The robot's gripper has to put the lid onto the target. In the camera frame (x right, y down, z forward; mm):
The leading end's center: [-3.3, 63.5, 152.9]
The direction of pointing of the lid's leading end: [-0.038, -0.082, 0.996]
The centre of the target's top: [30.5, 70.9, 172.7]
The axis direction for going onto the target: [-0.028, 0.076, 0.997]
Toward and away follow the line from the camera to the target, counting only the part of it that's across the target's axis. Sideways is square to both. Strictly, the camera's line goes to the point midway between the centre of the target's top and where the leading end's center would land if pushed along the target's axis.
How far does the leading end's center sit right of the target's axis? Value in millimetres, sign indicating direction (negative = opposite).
-30.7
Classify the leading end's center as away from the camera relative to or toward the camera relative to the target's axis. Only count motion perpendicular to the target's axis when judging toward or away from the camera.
Toward
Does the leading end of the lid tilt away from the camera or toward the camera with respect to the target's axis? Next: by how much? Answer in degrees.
Toward, 9°
